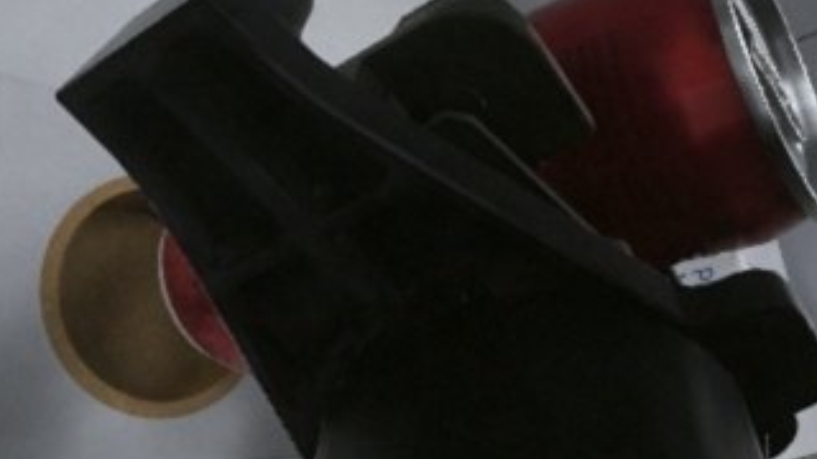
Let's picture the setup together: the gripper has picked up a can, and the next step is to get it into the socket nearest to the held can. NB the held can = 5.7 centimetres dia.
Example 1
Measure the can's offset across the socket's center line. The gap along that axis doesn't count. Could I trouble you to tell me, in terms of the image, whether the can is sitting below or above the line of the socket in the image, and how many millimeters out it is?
Below, 2.8 mm
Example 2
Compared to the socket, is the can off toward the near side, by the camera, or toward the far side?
Toward the far side, 6.1 mm.
